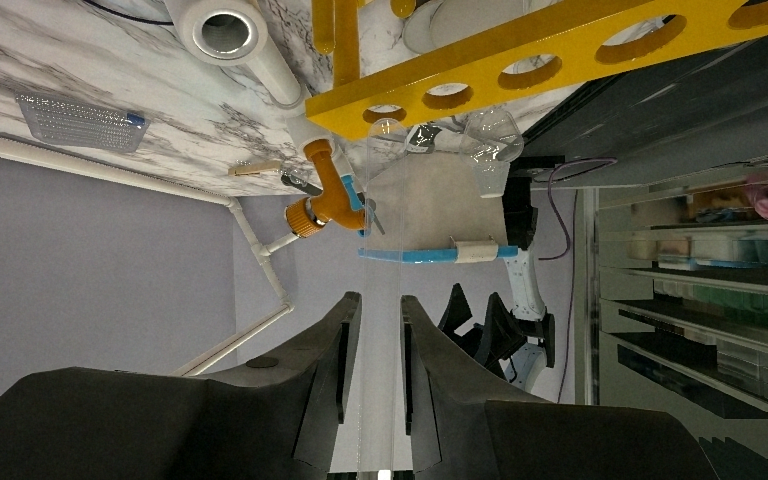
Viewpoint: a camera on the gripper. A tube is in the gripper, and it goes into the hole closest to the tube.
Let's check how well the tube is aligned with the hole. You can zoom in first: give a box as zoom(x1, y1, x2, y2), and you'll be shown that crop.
zoom(280, 100, 470, 290)
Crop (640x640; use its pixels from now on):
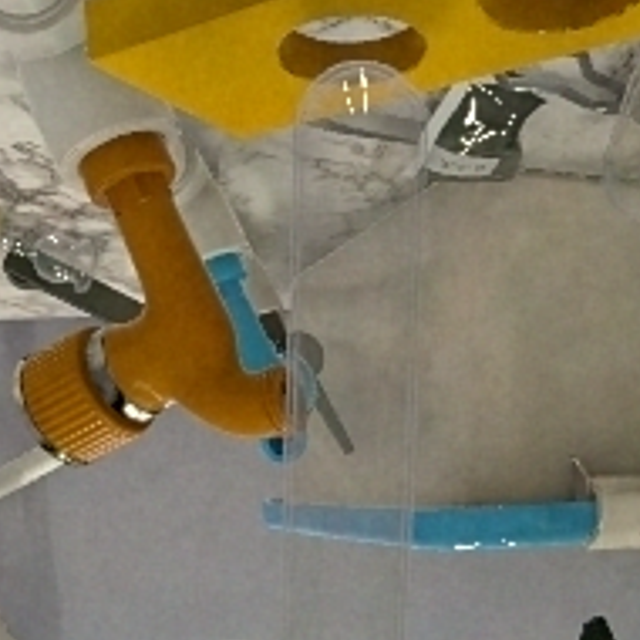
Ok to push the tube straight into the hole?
Not yet. Tilt the tube's back end 4 degrees to the right and 5 degrees toward the viewer, pivoting on its leading end. Shift the tube 1.6 mm to the left and 2.4 mm away from the viewer. Then guide it straight in.
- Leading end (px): (363, 64)
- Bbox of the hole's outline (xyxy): [277, 16, 425, 84]
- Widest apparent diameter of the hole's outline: 148 px
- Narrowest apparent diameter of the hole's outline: 68 px
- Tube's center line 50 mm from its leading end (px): (351, 408)
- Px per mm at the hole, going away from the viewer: 3.1
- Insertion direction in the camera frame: [-0.03, -1.00, 0.01]
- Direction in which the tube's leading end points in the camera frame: [0.04, -1.00, -0.07]
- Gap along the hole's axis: 2.8 mm
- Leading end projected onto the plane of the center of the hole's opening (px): (362, 45)
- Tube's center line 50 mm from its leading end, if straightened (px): (374, 407)
